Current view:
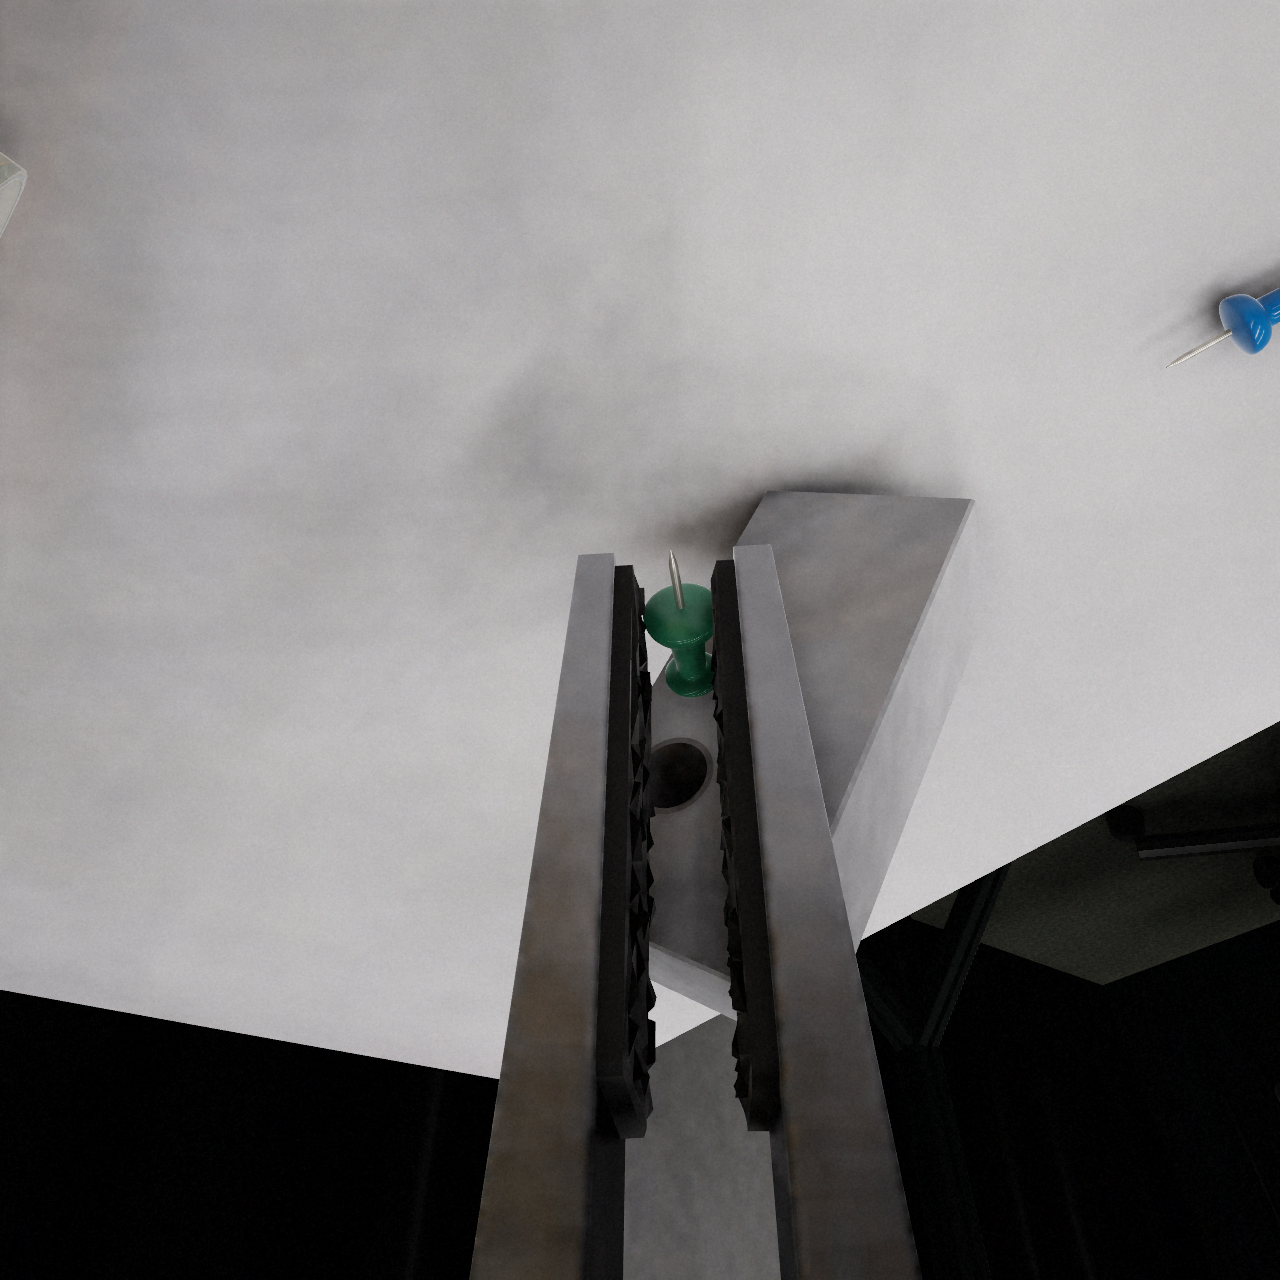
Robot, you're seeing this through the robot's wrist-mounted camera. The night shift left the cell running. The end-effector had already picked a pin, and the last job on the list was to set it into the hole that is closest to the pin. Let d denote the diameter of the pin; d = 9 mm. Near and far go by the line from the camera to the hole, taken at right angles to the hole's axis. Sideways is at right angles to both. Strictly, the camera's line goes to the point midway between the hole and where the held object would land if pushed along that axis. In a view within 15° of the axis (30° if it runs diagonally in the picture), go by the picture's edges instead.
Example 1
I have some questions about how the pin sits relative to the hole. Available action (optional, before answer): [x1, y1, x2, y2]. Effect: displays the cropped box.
[540, 520, 960, 940]
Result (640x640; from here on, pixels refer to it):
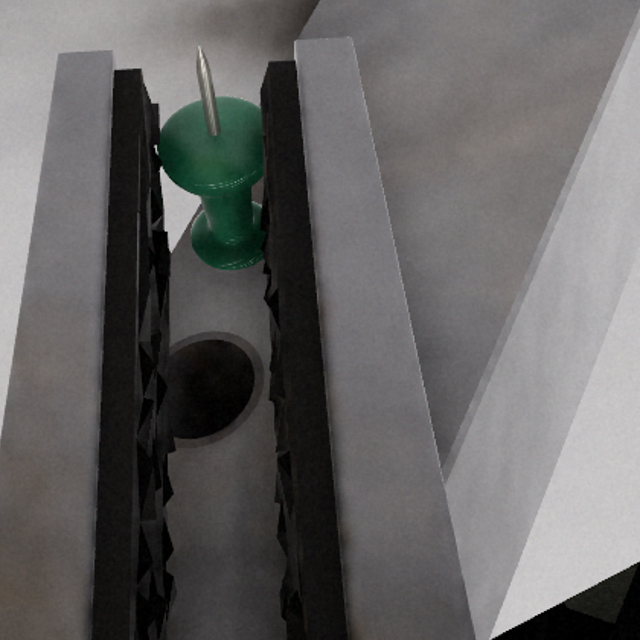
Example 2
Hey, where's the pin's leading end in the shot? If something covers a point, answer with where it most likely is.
[233, 236]
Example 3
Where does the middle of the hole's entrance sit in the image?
[200, 387]
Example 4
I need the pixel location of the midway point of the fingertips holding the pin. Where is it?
[211, 159]
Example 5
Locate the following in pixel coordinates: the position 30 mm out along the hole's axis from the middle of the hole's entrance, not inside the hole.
[52, 175]
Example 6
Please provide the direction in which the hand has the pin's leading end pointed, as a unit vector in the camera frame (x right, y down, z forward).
[0.16, 0.63, 0.76]
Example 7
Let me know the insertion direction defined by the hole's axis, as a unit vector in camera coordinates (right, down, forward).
[0.39, 0.63, 0.67]
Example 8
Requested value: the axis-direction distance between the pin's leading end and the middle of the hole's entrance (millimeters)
14.8 mm
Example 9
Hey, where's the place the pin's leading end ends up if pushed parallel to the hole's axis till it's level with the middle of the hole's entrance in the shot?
[290, 336]
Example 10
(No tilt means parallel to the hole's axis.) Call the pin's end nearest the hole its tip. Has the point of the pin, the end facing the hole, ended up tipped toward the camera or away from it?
Away from it
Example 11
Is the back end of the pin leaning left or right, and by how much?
Right, 11°
